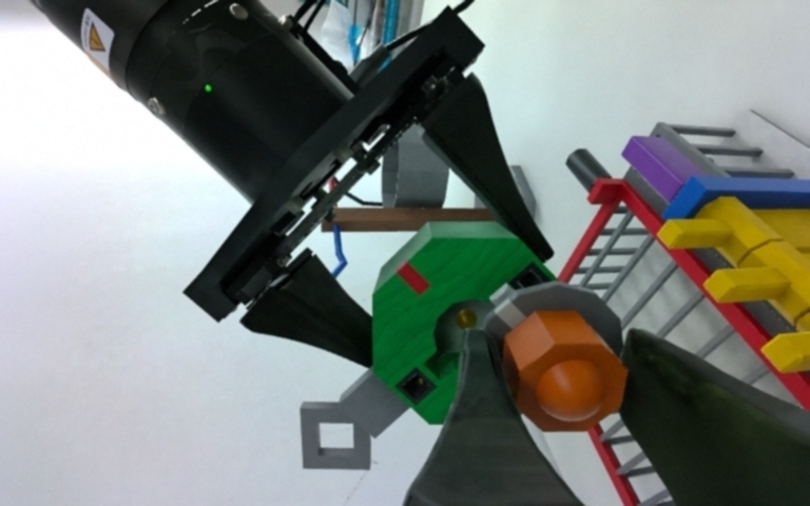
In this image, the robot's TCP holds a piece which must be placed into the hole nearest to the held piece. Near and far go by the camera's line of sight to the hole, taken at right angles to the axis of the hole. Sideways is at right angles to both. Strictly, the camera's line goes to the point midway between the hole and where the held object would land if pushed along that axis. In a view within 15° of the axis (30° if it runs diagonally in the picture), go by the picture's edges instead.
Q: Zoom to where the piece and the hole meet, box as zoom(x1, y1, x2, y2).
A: zoom(330, 140, 690, 500)
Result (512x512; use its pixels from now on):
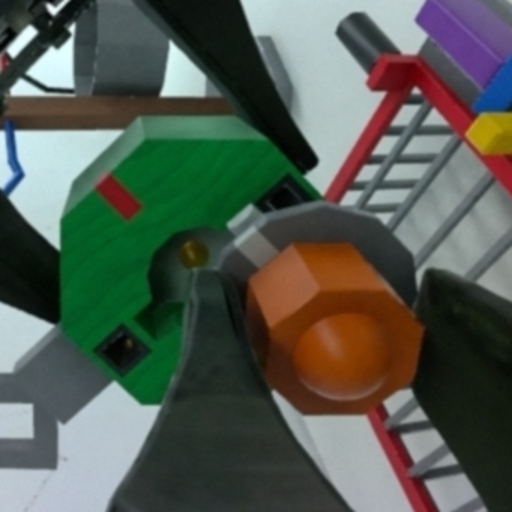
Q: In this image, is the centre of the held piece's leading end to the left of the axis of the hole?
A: No
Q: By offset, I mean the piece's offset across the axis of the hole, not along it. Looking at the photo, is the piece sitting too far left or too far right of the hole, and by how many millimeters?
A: Too far right, 19.0 mm
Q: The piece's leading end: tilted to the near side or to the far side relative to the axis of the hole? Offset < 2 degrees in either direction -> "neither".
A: Near side
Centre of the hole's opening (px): (202, 279)
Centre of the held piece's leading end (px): (289, 262)
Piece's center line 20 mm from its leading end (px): (320, 315)
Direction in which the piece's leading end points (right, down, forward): [0.00, -0.34, 0.94]
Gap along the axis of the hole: 0.0070 m
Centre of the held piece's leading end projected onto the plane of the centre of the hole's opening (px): (281, 251)
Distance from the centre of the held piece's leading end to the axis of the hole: 0.0193 m
